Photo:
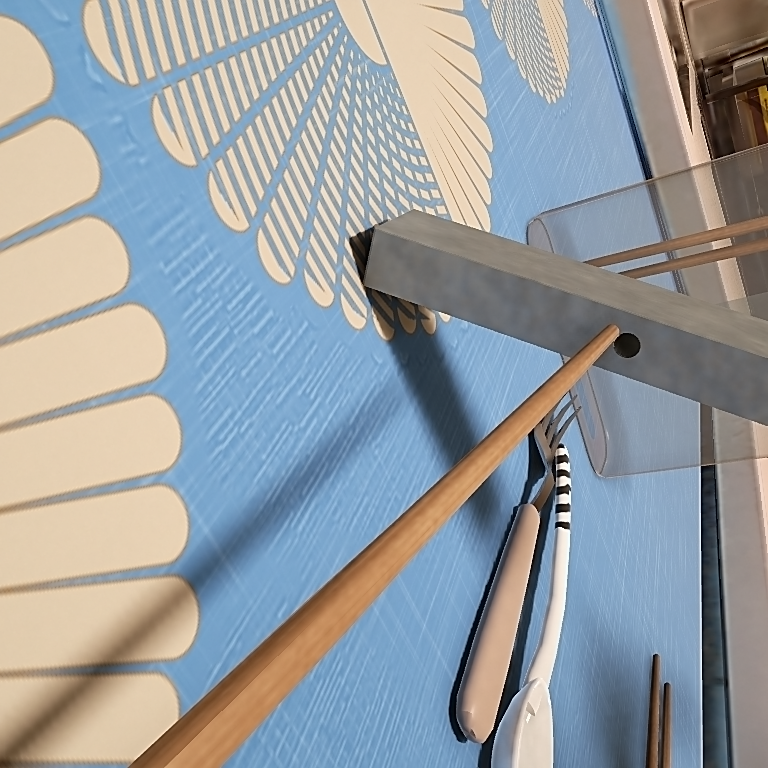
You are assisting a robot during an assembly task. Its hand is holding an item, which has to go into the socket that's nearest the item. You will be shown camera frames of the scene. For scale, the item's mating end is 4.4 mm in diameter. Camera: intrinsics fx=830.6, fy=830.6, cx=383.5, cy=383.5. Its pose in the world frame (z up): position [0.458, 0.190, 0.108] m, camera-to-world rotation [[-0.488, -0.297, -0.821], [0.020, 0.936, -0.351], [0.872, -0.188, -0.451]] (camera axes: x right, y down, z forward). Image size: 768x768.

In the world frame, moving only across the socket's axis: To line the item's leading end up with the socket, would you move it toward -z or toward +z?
+z
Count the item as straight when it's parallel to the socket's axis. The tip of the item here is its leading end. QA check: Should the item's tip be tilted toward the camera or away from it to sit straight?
The tip should be tilted 7° away from the camera.
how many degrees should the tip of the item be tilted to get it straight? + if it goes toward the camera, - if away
-7°
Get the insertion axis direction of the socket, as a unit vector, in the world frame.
[-0.79, -0.62, 0.00]
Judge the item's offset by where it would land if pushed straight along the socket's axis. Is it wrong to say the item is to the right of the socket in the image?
Yes
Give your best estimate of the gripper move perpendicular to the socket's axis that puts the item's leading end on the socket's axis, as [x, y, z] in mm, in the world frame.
[-3.6, 4.6, 1.4]
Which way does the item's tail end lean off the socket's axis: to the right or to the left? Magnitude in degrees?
9° left
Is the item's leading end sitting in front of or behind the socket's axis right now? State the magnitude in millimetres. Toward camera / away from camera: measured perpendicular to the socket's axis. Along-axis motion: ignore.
4.0 mm in front
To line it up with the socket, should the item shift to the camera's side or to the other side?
the other side
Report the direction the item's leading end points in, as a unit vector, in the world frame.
[-0.77, -0.61, 0.20]
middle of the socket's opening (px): x=626, y=345
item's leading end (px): x=613, y=329
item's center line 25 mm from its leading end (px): x=577, y=365
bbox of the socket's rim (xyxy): [613, 332, 640, 357]
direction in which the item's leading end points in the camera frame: [0.54, -0.38, 0.76]
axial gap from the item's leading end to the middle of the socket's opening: 4.2 mm
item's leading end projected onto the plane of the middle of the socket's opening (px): x=615, y=325
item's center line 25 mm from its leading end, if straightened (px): x=598, y=362
